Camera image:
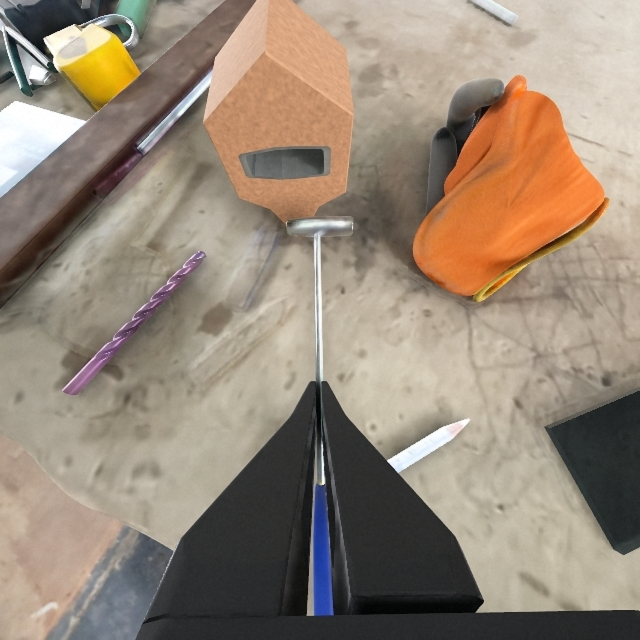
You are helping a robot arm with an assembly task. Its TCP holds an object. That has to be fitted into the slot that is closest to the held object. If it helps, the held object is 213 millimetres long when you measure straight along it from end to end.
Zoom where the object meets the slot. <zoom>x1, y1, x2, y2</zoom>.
<zoom>120, 140, 420, 440</zoom>
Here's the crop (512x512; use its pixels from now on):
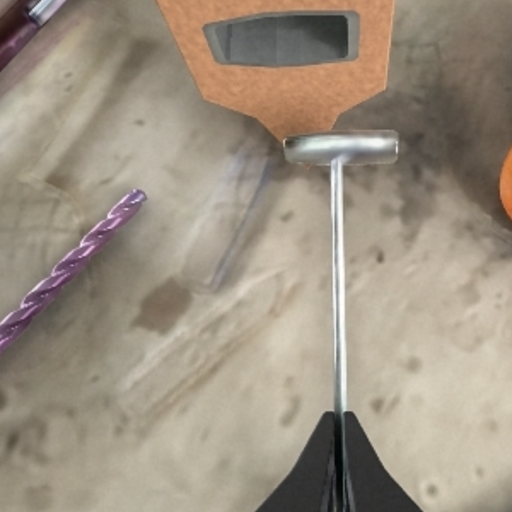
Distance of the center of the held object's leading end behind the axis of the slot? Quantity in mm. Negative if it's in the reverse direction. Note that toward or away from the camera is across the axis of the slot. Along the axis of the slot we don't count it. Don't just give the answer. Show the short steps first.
Leading end at [340, 132], slot at [283, 41]
Gap along the axis ≈ 24.0 mm
Pushed straight in, it lands at [338, 78]
Its miss has a component of 35.2 px away from the viewer
Scale that way ≈ 2.81 px/mm
Offset = 35.2 / 2.81 = 12.5 mm
=> 12.5
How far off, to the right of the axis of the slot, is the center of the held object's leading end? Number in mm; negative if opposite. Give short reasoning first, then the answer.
Leading end at [340, 132], slot at [283, 41]
Gap along the axis ≈ 24.0 mm
Pushed straight in, it lands at [338, 78]
Its miss has a component of 54.4 px to the right
Scale that way ≈ 2.92 px/mm
Offset = 54.4 / 2.92 = 18.6 mm
=> 18.6
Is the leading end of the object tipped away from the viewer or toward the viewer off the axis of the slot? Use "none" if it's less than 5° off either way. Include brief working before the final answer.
If it were straight, the object would be seen about 47° from end-on
It's seen about 55° from end-on
Its back end leans 55 - 47 = 8° away from the viewer, so its leading end points toward the viewer
=> Toward
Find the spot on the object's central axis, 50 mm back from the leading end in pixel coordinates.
[344, 275]
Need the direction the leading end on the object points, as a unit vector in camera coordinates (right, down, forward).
[-0.02, -0.99, 0.14]
